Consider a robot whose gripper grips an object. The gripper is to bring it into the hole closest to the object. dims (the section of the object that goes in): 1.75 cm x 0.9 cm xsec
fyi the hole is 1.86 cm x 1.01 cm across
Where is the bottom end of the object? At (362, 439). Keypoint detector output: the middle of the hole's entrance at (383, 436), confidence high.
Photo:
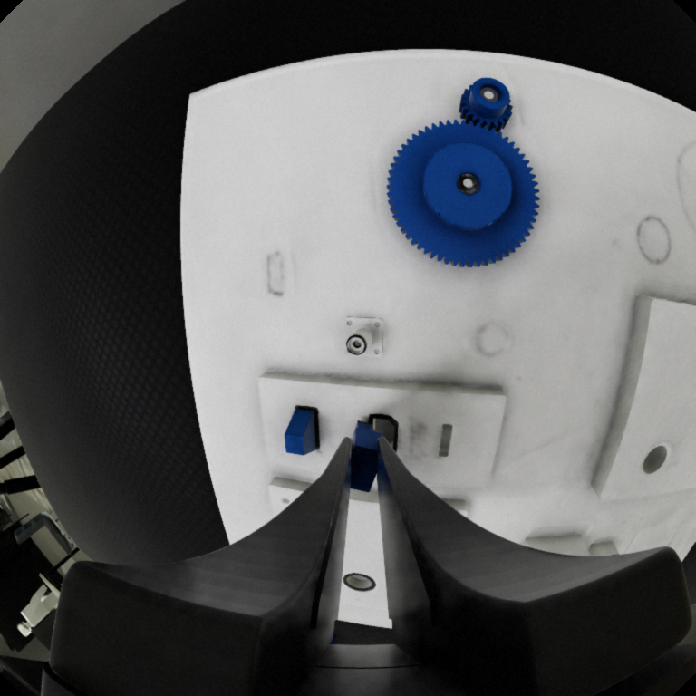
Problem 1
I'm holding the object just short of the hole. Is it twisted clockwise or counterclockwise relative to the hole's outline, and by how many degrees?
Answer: Clockwise, 15 degrees.
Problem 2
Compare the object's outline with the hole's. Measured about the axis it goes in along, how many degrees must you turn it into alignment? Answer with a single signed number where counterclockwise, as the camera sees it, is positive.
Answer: +15 degrees
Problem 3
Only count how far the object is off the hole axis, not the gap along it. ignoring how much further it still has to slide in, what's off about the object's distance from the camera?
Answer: it's too far
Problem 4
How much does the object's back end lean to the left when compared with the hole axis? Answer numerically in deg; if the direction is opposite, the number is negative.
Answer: -11
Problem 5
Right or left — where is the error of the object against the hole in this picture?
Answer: Left
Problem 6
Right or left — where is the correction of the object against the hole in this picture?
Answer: Right
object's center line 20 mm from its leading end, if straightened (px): (352, 463)
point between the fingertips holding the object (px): (362, 443)
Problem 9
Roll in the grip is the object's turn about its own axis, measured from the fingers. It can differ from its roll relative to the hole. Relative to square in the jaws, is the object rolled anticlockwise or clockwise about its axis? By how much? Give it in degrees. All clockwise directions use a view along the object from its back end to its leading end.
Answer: clockwise, 15°
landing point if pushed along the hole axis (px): (363, 435)
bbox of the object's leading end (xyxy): [348, 420, 375, 454]
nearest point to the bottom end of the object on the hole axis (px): (382, 440)
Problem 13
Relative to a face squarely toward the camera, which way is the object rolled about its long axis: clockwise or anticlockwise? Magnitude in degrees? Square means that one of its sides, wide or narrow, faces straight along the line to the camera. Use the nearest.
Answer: clockwise, 17°
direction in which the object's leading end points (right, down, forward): [0.03, -0.24, 0.97]
